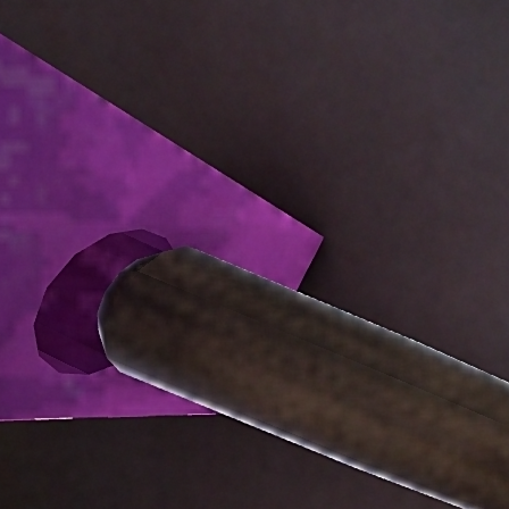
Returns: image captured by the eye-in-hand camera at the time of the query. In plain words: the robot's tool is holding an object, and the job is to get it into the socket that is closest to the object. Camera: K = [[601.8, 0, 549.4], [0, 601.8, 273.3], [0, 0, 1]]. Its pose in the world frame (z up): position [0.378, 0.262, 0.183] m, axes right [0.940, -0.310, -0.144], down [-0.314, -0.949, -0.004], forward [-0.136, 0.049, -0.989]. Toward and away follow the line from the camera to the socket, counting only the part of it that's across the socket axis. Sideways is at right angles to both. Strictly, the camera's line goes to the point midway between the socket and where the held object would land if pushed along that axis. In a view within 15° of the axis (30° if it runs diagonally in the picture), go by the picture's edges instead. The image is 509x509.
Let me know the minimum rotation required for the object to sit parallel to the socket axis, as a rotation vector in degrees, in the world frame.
[-3, -4, 0]

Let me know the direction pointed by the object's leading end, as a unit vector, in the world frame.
[-0.76, 0.64, 0.09]

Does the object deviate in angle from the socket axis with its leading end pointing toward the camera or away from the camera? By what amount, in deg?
Toward, 5°

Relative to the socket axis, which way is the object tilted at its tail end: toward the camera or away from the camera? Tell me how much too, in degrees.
Away, 5°

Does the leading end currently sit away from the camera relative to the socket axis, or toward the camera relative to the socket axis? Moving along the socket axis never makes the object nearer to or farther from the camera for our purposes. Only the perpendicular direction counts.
Away

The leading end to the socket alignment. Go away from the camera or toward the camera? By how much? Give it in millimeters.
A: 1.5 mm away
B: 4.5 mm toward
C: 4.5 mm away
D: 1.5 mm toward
D

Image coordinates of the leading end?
[137, 298]

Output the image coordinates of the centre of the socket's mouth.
[115, 302]

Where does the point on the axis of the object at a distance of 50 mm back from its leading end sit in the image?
[352, 387]

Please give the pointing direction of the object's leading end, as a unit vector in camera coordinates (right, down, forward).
[-0.93, -0.37, 0.05]

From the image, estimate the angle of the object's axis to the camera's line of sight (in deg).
57°

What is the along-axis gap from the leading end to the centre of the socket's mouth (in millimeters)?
2.7 mm

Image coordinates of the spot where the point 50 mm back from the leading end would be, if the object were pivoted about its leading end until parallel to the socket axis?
[342, 393]

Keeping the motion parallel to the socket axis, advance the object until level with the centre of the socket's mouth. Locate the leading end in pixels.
[127, 294]
